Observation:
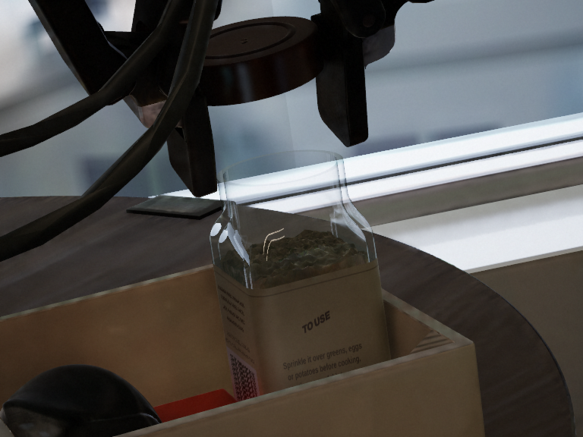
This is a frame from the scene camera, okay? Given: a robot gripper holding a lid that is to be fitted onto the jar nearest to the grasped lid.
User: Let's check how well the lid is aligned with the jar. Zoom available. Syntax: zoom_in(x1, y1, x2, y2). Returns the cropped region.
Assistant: zoom_in(130, 0, 380, 250)
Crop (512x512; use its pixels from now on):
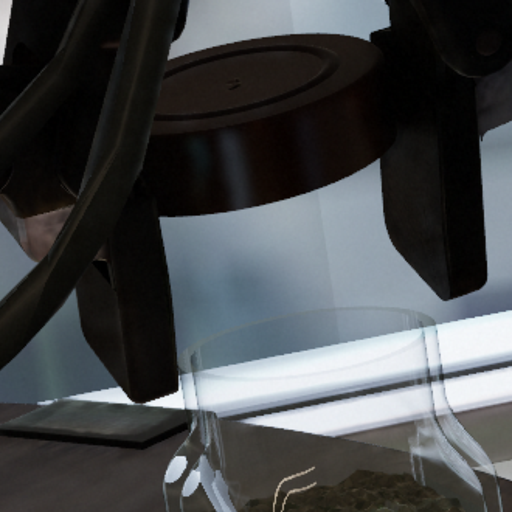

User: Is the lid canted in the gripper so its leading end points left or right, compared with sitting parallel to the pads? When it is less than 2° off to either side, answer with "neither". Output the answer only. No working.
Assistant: neither

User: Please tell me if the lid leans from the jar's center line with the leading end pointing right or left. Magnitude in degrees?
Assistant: 3.6° right

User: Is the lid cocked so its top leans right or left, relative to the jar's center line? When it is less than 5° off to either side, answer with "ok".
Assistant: ok

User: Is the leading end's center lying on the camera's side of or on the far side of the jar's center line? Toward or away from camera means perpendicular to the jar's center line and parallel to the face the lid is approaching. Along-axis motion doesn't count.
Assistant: Far side

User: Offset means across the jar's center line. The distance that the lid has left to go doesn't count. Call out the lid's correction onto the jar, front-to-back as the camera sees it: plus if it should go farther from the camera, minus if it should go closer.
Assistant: -3.8 mm

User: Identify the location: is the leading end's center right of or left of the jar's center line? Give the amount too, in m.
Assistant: 0.0044 m left

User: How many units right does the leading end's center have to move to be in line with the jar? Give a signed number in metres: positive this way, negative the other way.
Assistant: 0.0044

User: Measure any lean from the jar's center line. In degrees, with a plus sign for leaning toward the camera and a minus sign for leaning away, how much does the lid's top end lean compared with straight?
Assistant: +5.4°

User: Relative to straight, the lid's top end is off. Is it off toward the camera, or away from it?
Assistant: toward

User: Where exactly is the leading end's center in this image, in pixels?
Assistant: (249, 162)

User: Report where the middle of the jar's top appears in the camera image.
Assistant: (306, 342)

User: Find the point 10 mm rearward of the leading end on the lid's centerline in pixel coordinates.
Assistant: (235, 97)

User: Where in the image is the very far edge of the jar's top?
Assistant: (301, 311)

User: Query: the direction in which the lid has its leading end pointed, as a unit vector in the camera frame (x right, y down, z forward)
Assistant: [0.20, 0.91, 0.36]

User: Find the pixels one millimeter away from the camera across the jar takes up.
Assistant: 1.7

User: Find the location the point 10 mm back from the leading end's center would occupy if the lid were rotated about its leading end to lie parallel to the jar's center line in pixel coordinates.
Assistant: (239, 95)

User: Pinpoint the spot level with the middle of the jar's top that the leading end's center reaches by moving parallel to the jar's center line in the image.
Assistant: (276, 341)
